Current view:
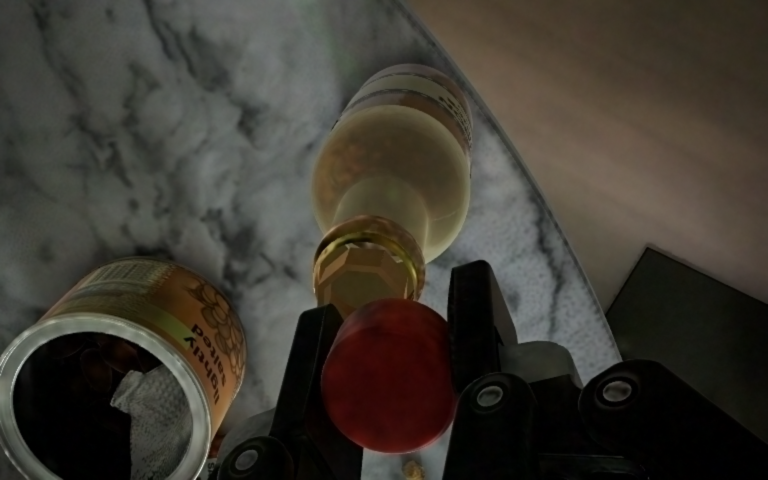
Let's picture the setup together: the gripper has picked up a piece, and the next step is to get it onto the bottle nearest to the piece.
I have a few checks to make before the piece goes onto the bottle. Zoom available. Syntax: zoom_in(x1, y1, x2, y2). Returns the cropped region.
zoom_in(240, 170, 550, 480)
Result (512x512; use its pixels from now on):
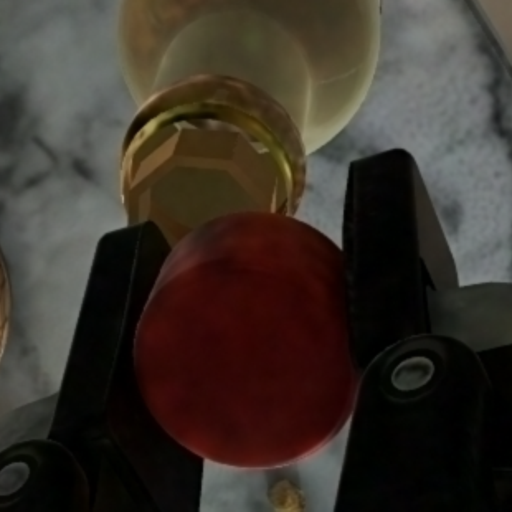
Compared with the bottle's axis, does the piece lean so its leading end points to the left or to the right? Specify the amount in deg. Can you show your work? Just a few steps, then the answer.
Leading end at [261, 311]
10 mm back along its center line: [250, 352]
If it were straight, that would be at [253, 354]
The difference has a component of 3.1 px to the left
At about 9.37 px/mm, that's 3.1 / 9.37 = 0.3 mm
Its back end leans asin(0.3 / 10) = 2° that way, so its leading end points to the right
=> Right, 2°
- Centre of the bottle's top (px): [198, 223]
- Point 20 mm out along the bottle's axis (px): [177, 293]
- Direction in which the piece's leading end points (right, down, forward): [0.12, -0.31, 0.94]
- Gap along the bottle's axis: 23.0 mm
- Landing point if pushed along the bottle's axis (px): [275, 229]
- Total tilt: 2°
